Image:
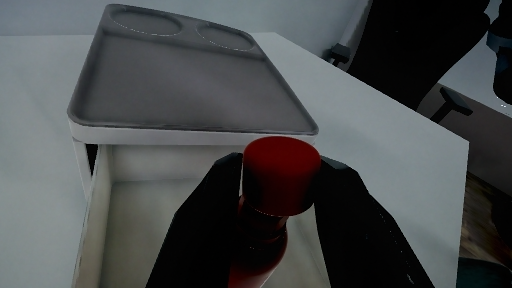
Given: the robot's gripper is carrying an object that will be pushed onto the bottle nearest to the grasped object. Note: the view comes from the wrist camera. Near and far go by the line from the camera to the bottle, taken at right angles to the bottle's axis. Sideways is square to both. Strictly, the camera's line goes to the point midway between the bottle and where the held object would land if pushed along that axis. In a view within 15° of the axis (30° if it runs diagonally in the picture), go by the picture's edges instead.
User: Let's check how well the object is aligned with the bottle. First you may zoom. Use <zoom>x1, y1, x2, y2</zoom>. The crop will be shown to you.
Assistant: <zoom>190, 108, 370, 288</zoom>
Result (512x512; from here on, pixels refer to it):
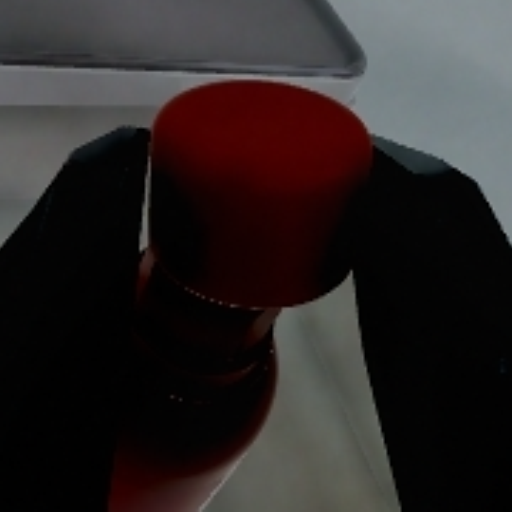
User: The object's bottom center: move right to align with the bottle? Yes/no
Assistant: No
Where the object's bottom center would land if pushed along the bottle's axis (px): [229, 276]
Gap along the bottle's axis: 10 mm
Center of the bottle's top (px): [228, 247]
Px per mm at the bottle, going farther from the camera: 4.5
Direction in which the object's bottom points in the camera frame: [-0.04, 0.90, 0.43]
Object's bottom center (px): [250, 239]
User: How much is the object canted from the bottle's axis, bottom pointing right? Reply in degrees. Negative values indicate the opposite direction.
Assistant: 18.7
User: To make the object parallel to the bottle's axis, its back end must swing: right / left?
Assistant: Right
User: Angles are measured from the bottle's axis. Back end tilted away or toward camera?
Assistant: away
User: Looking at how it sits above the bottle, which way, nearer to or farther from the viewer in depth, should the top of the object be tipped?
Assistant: Toward the viewer
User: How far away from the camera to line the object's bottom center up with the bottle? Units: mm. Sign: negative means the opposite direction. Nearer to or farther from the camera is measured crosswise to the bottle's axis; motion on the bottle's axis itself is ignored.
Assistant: 5
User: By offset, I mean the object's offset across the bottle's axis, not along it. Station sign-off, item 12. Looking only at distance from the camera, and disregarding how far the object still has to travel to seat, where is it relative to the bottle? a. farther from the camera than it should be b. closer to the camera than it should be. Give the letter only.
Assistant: b
